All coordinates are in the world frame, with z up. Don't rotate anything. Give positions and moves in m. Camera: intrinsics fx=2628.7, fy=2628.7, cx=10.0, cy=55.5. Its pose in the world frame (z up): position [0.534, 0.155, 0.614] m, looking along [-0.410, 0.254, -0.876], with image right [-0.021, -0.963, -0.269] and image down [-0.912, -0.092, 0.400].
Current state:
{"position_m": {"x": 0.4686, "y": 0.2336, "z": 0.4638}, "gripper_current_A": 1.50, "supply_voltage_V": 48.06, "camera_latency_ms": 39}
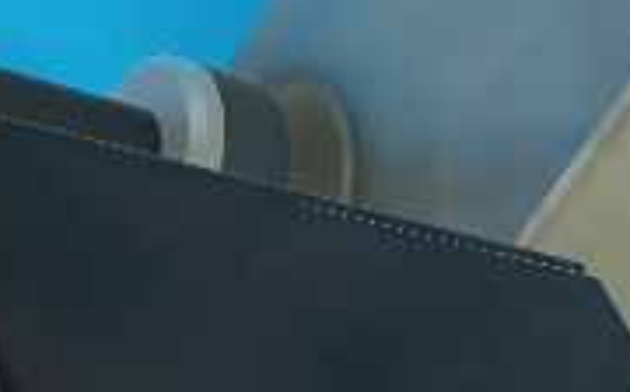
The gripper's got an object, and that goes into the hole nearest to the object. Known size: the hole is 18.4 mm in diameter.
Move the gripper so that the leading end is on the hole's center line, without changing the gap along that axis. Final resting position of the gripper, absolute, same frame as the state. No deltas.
{"x": 0.4692, "y": 0.2314, "z": 0.4663}
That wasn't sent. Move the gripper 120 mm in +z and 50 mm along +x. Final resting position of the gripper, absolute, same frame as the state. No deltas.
{"x": 0.5186, "y": 0.2336, "z": 0.5838}
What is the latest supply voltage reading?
48.06 V
